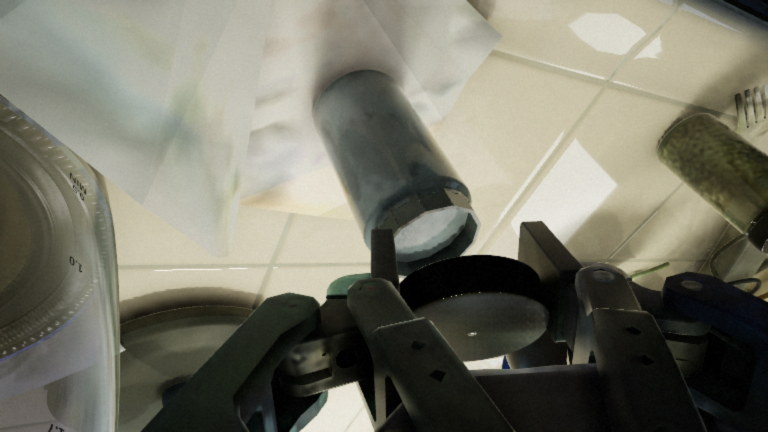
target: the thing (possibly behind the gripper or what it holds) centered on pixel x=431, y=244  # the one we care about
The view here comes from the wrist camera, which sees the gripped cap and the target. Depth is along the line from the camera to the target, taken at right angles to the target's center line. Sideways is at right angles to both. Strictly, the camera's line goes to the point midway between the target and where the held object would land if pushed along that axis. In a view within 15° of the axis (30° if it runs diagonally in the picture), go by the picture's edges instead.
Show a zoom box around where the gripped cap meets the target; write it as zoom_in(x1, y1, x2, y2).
zoom_in(300, 120, 590, 410)
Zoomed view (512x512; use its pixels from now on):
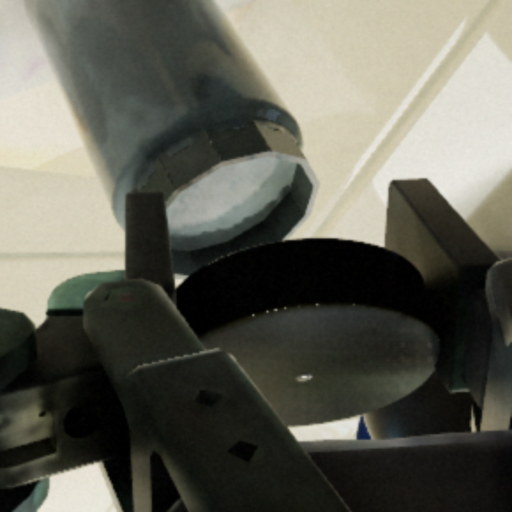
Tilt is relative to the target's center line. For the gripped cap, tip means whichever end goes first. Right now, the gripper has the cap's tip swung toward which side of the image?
Right
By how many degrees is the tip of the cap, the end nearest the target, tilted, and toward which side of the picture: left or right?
17.6° to the right
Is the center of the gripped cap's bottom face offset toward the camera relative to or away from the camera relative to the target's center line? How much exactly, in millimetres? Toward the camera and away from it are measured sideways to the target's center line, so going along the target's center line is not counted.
Toward, 10.7 mm
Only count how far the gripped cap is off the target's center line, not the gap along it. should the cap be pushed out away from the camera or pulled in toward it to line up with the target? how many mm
pushed out away from the camera, 10.7 mm
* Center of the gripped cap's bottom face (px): (292, 309)
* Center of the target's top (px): (233, 220)
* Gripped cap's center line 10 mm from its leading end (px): (301, 363)
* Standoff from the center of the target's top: 28.4 mm
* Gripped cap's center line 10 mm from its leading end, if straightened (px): (319, 358)
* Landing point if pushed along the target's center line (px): (225, 188)
